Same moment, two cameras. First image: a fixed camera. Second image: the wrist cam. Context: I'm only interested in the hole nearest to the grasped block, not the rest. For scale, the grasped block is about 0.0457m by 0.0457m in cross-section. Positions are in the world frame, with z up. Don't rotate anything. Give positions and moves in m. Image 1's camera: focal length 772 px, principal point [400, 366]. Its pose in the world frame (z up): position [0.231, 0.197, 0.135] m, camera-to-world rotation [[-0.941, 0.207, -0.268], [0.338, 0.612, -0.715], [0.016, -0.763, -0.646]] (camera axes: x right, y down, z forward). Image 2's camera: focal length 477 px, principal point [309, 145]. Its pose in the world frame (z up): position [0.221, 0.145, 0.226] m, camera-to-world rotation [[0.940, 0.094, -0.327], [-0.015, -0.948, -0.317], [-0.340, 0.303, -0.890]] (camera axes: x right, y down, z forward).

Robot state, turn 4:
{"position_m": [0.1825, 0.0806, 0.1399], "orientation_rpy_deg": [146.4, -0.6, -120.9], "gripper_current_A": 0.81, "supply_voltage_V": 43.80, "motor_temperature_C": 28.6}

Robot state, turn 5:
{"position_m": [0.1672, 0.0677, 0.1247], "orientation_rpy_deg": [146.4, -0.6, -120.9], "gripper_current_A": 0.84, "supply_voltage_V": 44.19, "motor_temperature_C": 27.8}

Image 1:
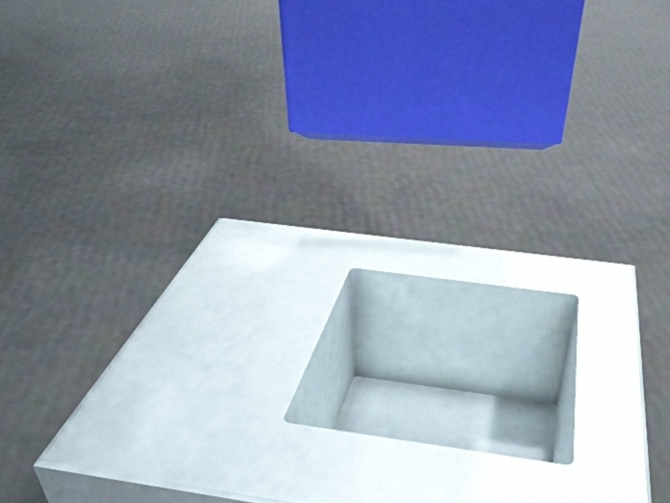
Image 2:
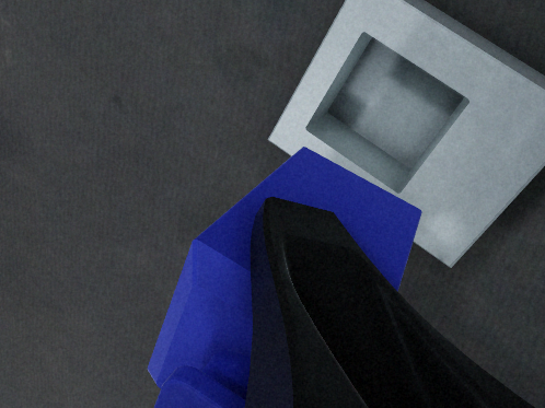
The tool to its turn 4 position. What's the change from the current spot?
[0.0153, 0.0129, 0.0152]
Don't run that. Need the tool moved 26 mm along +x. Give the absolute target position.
[0.1932, 0.0677, 0.1247]
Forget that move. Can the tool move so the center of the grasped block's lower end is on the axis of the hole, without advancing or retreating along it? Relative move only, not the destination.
[0.0081, 0.0327, 0.0000]
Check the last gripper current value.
0.84 A
